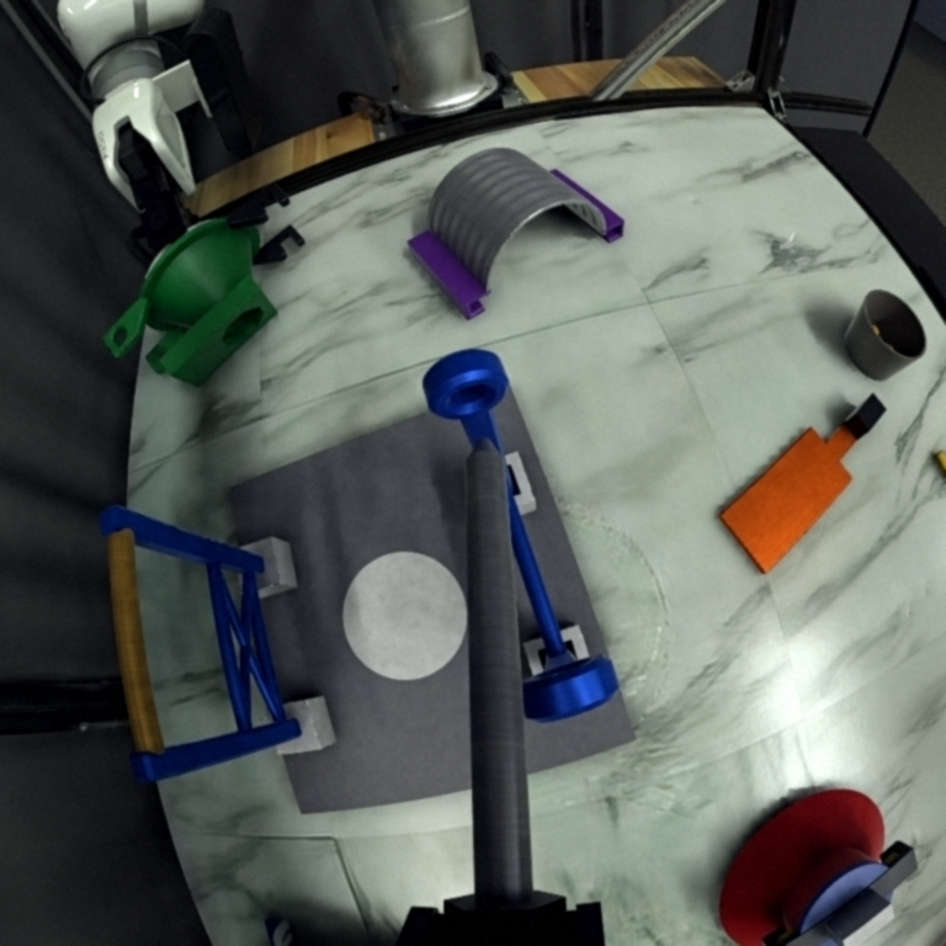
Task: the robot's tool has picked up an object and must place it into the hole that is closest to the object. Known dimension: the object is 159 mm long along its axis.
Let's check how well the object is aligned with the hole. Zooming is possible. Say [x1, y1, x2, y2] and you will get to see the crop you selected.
[400, 300, 600, 500]
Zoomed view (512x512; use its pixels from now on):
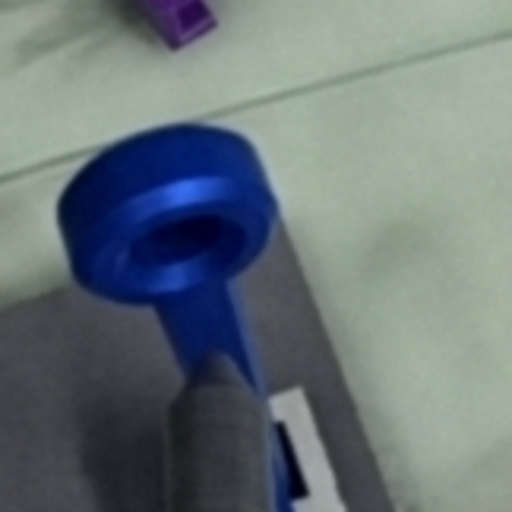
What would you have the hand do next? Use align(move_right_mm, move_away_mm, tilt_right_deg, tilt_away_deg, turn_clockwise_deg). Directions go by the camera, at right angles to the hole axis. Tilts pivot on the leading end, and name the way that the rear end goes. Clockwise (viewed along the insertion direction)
align(0.5, 0.3, 11, 21, 0)
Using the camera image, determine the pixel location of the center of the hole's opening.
(181, 255)
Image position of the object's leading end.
(213, 361)
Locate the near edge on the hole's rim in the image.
(170, 224)
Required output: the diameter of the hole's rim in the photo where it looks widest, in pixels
128 px
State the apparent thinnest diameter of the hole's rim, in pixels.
61 px
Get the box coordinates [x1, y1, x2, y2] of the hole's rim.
[119, 217, 241, 290]
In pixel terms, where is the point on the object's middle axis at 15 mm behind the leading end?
(218, 456)
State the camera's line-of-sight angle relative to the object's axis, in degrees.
47 degrees
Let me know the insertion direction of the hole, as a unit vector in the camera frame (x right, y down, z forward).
[-0.29, -0.89, 0.35]
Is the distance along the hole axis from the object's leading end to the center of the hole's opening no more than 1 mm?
no
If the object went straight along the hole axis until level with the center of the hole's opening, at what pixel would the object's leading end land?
(177, 256)
